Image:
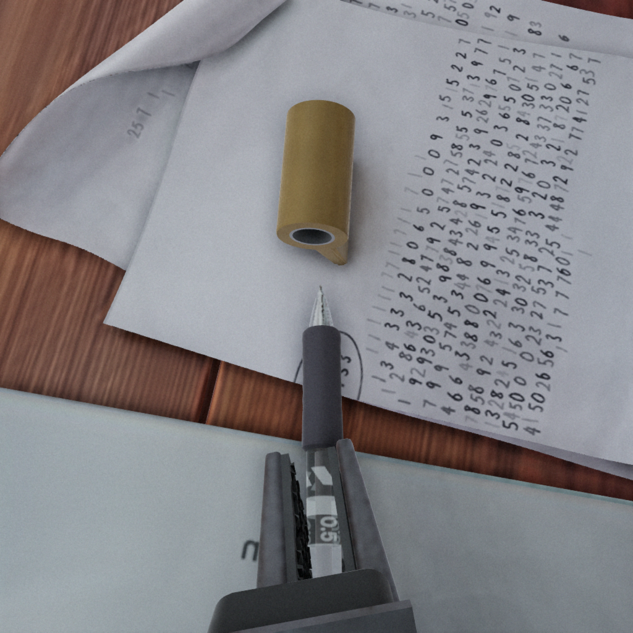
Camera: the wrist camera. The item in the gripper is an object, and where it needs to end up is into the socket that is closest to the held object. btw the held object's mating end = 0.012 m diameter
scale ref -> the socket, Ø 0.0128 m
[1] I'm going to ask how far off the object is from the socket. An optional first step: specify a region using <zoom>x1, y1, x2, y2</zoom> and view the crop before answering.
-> <zoom>150, 180, 410, 440</zoom>
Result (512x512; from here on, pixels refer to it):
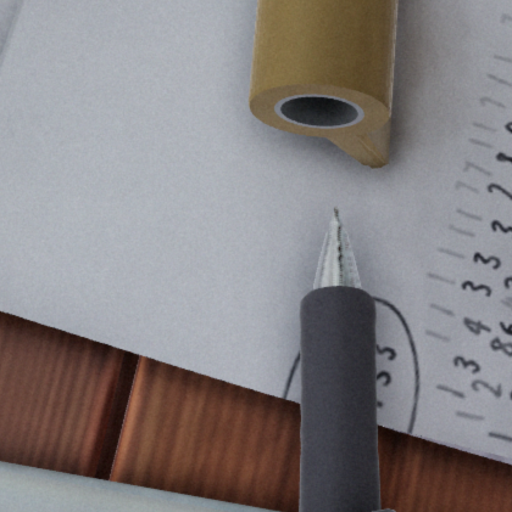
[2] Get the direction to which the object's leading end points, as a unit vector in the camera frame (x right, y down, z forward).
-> [-0.01, -0.92, 0.40]
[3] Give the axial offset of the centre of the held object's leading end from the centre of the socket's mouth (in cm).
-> 1.61 cm
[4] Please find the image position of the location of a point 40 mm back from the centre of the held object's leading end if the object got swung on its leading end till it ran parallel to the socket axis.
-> [318, 454]
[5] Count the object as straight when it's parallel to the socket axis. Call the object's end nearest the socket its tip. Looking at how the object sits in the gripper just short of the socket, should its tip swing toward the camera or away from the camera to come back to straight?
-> Its tip should swing 8° toward the camera.
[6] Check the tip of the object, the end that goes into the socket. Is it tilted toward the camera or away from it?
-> Away from it
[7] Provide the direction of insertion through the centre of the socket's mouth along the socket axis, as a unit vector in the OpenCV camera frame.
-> [0.07, -0.96, 0.27]
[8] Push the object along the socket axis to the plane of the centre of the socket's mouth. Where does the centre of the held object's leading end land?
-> [343, 113]
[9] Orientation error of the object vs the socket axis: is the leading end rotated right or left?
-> Left
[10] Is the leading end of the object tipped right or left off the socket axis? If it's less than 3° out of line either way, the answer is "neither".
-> Left
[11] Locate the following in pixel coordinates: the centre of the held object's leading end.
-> [336, 206]
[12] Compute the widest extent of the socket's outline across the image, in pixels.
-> 78 px
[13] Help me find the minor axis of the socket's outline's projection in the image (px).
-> 29 px
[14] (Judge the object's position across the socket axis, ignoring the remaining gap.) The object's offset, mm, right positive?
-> 3.9 mm
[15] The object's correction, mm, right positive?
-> -3.9 mm
